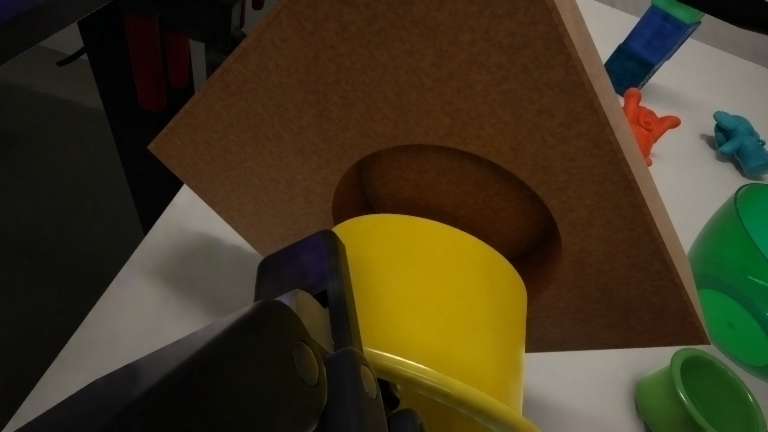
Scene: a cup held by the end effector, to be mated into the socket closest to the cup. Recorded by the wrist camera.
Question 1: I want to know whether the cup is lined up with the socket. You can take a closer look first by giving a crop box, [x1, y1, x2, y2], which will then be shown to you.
[210, 32, 610, 432]
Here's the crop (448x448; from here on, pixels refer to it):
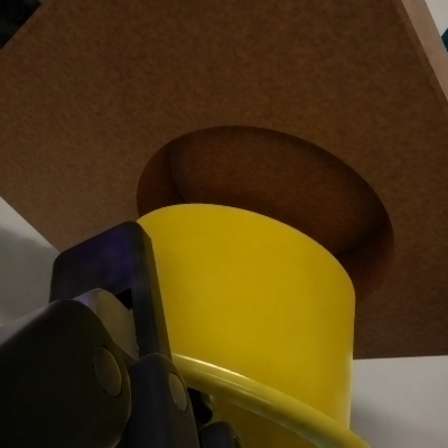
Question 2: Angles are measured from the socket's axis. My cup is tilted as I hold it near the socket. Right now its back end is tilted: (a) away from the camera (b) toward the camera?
a
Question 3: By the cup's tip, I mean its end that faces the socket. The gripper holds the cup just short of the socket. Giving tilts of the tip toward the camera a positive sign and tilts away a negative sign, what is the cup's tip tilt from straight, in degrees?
+6.7°
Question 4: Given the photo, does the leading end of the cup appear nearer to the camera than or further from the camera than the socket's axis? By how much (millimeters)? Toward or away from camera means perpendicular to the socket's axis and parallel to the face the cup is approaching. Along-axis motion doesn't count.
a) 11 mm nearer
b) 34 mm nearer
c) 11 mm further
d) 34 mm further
c
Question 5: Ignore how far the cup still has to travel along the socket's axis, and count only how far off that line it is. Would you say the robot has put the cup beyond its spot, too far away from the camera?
Yes
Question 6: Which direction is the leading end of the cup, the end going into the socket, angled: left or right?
left
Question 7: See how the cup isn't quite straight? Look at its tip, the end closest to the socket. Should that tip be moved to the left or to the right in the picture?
Right
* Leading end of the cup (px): [234, 274]
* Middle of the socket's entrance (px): [253, 237]
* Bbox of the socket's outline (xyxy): [136, 125, 393, 317]
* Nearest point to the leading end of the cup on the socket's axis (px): [246, 255]
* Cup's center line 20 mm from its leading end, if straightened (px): [214, 329]
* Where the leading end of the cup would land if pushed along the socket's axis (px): [241, 256]
